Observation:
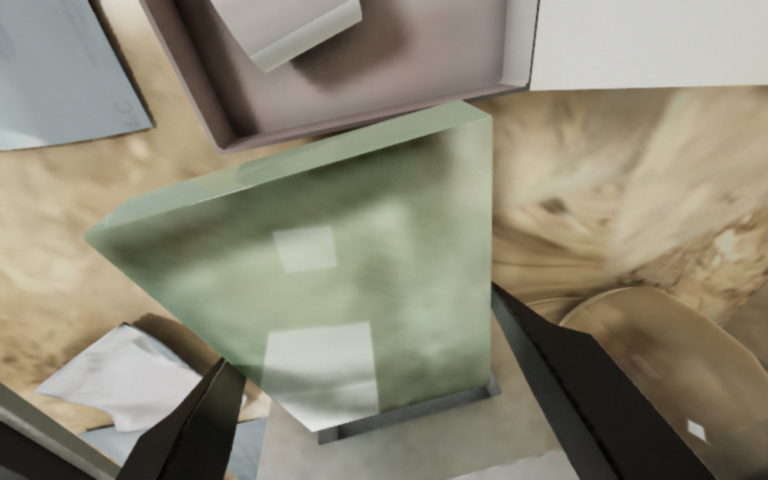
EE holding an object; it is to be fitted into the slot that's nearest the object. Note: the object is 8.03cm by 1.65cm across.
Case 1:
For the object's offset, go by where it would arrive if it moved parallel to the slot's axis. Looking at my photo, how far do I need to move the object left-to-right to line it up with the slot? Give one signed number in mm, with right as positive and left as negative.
+2.3 mm

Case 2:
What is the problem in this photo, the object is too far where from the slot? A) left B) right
A

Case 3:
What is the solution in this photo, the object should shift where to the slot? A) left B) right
B

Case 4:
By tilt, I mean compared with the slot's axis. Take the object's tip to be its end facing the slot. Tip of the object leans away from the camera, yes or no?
Yes

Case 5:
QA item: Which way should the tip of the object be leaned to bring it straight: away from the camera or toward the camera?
The tip should be leaned 4° toward the camera.

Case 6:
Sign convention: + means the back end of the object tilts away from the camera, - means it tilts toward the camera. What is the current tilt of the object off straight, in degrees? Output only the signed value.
-4

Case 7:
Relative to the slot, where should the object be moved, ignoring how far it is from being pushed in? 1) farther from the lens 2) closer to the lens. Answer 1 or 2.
2
